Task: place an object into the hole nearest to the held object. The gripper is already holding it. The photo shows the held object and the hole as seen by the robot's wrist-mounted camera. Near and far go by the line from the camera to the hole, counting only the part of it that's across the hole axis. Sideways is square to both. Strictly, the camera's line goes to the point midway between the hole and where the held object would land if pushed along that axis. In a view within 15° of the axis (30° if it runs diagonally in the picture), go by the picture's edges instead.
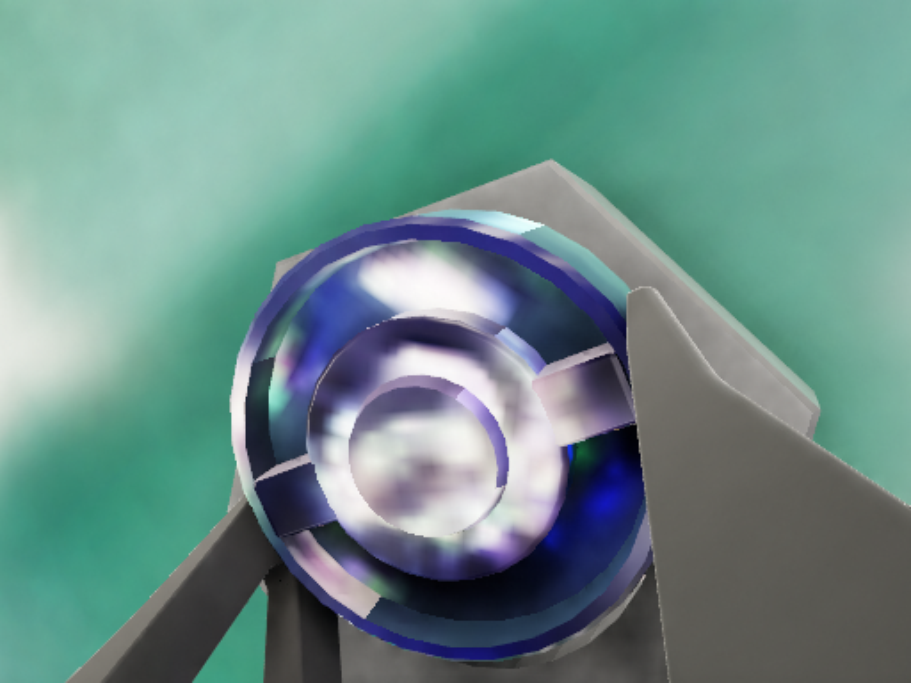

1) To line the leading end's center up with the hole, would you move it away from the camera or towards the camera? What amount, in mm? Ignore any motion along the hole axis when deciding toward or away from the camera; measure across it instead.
Away, 12.3 mm
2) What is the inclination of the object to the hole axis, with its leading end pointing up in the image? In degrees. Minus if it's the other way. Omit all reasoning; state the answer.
11
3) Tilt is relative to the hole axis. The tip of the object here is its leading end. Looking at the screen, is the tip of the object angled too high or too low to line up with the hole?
Too high
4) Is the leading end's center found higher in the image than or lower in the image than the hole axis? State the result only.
Higher
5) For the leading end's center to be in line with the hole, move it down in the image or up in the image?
Down
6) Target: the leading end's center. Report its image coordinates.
[470, 412]
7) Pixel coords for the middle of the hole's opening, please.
[472, 484]
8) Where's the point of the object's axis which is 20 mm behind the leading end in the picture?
[428, 456]
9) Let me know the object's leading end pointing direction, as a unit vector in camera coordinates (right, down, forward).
[0.31, -0.21, 0.93]
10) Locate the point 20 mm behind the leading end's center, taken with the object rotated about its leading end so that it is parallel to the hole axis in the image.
[416, 430]
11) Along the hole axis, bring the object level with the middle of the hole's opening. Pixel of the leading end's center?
[503, 402]
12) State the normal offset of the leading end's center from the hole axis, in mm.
16.7 mm
